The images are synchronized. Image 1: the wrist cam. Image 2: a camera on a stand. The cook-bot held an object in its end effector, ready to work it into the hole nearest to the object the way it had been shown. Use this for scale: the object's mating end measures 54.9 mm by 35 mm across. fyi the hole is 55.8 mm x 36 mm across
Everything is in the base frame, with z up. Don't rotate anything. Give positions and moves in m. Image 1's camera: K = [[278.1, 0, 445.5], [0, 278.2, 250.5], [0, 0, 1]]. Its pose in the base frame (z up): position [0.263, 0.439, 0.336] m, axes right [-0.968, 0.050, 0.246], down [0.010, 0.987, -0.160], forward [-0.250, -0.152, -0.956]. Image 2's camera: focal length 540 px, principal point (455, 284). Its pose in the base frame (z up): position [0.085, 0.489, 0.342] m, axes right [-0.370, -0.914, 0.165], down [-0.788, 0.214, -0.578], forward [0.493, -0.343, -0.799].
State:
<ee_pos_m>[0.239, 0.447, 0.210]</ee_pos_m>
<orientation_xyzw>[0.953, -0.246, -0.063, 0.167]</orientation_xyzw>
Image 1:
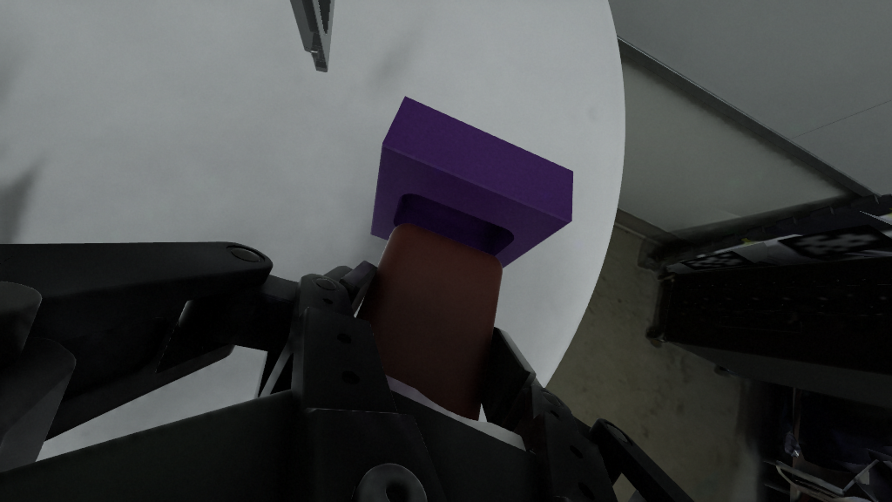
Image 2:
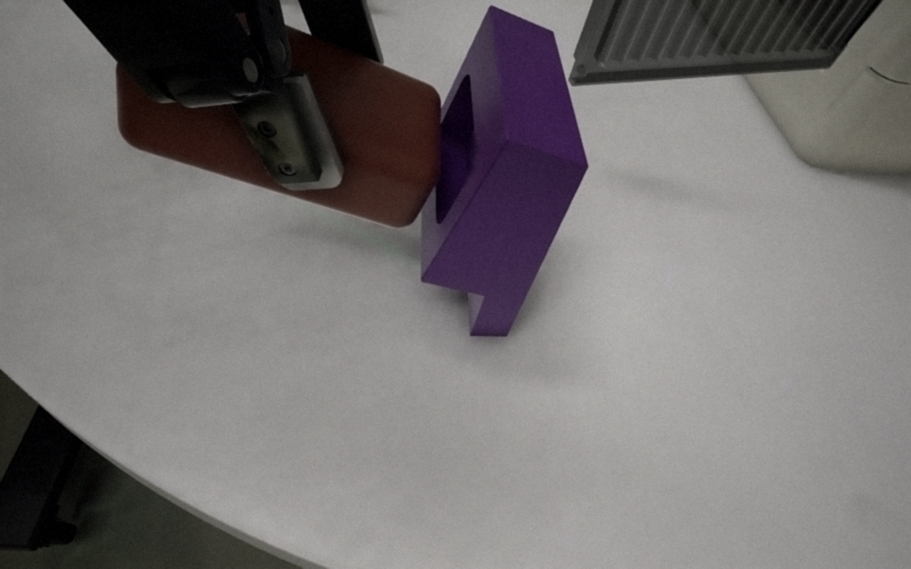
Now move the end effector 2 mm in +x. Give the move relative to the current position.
[0.002, 0.000, 0.000]

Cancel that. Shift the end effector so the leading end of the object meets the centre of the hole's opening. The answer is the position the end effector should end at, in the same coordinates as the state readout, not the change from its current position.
[0.237, 0.439, 0.216]
